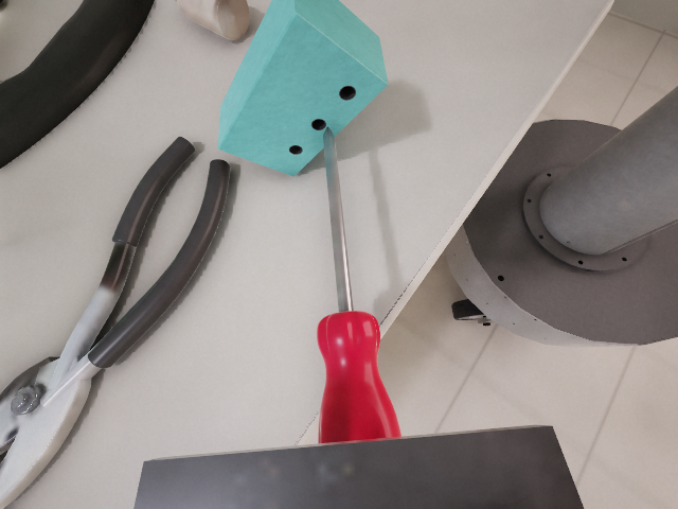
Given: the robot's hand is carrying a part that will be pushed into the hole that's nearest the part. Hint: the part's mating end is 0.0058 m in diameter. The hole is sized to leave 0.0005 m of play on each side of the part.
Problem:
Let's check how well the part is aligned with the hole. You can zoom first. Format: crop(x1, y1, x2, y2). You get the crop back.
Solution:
crop(280, 80, 390, 190)
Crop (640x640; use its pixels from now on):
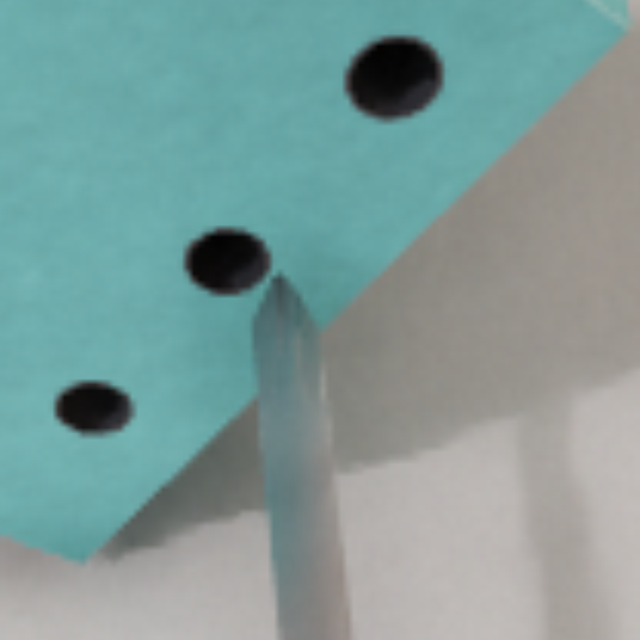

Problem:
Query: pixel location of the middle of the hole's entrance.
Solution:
[227, 262]

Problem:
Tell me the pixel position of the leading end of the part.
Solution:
[280, 279]

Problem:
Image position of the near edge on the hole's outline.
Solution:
[224, 231]

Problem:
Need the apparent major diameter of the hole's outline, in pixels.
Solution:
79 px

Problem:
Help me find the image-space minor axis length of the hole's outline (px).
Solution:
60 px

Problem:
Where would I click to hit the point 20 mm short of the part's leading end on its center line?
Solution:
[298, 469]

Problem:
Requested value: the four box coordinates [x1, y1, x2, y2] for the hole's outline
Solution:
[187, 231, 266, 292]

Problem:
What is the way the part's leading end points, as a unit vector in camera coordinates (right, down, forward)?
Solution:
[-0.09, -0.93, 0.35]

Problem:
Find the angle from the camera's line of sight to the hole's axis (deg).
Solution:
45.8 deg

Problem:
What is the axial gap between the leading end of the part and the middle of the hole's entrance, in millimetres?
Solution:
2 mm

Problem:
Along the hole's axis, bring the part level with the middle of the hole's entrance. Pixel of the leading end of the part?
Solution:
[278, 257]

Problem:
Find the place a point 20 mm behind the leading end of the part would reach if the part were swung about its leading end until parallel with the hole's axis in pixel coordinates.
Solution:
[298, 473]

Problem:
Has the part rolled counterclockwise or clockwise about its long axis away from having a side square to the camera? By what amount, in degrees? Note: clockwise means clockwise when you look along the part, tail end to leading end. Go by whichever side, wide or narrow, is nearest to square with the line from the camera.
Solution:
Hard to tell from this view: somewhere between 19.0 deg counterclockwise and 47.0 deg counterclockwise. A closer look or another angle would help.

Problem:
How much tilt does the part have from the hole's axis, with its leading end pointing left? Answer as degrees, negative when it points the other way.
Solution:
0.2

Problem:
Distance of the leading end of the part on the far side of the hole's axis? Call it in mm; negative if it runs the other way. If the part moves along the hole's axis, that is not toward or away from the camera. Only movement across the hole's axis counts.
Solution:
0

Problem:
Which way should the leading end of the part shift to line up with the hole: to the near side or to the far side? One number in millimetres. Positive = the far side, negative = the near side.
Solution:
0

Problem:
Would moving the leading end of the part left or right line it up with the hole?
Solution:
left

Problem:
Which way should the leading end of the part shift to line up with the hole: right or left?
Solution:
left
